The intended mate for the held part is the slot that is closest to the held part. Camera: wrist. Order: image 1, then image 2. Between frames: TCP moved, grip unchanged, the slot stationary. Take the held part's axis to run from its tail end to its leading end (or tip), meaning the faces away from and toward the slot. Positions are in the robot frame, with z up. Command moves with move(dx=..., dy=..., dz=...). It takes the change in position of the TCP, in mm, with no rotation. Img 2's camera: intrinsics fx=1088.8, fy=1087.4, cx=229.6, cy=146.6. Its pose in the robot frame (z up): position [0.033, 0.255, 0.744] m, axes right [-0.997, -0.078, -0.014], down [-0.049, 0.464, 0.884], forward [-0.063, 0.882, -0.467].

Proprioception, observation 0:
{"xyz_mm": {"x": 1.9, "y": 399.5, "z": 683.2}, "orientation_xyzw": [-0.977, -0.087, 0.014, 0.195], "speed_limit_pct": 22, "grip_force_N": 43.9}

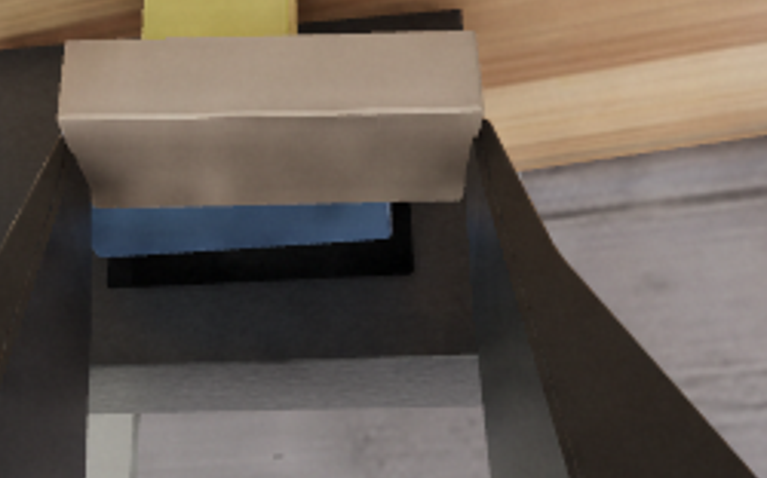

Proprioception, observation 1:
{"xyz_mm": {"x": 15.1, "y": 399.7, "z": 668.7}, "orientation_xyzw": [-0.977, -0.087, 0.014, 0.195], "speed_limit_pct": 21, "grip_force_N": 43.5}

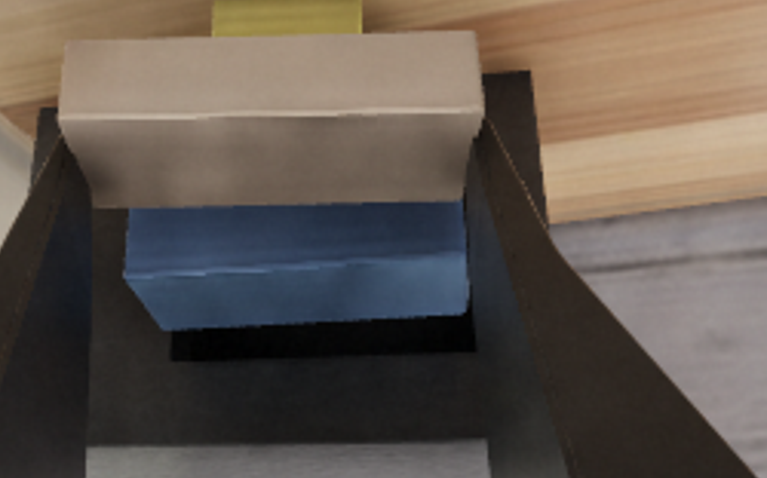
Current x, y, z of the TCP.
{"x": 15.1, "y": 399.7, "z": 668.7}

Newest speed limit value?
21%

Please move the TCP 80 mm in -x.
move(dx=-80.0, dy=0.0, dz=0.0)
